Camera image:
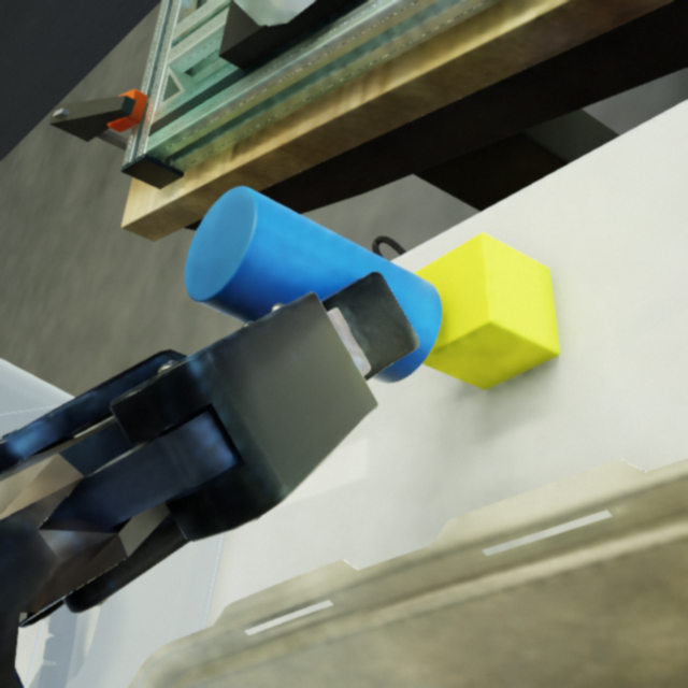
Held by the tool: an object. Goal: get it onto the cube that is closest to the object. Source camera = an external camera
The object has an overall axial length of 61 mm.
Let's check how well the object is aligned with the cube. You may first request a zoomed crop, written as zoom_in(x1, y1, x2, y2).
zoom_in(170, 120, 560, 510)
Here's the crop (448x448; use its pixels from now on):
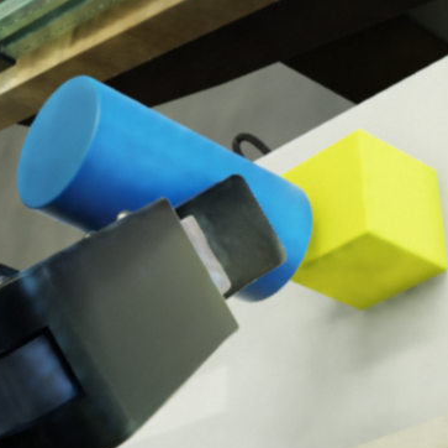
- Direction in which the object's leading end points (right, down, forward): [0.76, 0.34, 0.56]
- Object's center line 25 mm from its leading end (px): (187, 204)
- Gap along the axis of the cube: 3.0 mm
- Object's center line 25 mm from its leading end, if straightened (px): (187, 206)

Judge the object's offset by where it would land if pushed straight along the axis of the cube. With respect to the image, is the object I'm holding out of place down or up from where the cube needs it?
down

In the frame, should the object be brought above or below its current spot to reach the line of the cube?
Above
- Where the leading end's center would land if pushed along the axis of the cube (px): (277, 246)

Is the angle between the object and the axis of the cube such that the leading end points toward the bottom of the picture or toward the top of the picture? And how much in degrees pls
1 degree down

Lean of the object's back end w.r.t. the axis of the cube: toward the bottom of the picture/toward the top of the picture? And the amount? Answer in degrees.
1 degree up

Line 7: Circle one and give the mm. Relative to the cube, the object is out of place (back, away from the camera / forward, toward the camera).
Back, away from the camera, 7.0 mm

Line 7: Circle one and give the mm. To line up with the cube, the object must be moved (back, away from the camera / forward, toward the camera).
Forward, toward the camera, 7.0 mm

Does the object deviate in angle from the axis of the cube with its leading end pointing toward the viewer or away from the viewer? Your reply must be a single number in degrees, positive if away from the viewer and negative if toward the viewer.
-1
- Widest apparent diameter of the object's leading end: 128 px
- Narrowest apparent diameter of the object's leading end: 76 px
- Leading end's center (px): (268, 242)
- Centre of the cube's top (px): (318, 202)
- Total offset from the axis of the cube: 15.3 mm
